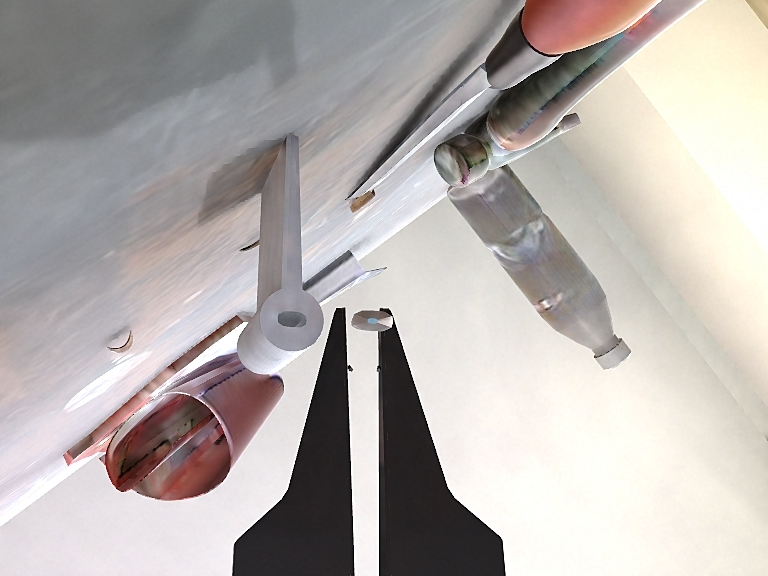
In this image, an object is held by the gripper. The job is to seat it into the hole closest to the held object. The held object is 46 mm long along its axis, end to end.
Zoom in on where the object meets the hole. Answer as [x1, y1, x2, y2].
[220, 180, 540, 500]
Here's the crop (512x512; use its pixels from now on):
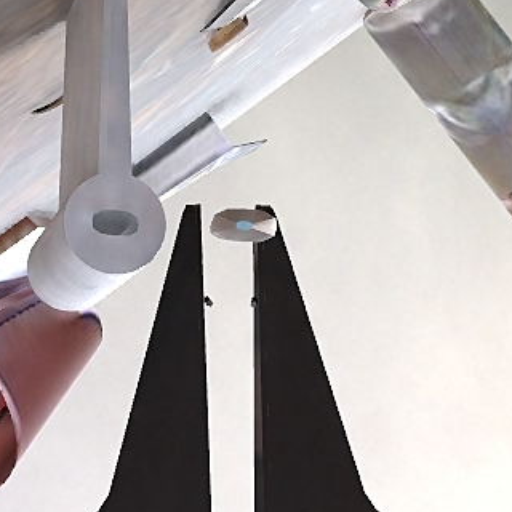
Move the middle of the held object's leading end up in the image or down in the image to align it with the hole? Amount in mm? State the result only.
4.7 mm up
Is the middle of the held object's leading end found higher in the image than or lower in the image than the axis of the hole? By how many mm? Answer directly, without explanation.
4.7 mm lower
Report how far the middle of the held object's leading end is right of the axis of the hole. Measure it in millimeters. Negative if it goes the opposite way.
+7.8
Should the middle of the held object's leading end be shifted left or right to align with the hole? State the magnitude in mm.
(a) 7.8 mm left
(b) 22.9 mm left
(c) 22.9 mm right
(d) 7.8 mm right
a
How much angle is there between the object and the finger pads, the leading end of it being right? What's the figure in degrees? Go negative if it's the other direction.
+1
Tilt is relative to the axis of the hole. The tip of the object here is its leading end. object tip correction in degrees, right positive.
-15
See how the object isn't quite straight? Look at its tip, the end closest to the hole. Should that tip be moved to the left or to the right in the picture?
Left
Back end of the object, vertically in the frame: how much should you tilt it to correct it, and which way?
11°, up
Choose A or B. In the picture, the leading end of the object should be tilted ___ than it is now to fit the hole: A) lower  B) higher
A
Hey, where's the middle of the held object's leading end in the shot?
(232, 228)
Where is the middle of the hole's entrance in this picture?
(115, 222)
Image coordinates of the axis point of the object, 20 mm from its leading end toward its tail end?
(235, 227)
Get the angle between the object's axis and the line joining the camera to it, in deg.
1
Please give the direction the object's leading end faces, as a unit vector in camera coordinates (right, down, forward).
[-0.04, 0.05, 1.00]
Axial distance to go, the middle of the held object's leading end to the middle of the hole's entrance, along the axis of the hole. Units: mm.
22.7 mm
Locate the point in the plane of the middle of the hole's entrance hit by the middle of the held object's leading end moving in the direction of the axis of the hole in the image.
(178, 264)
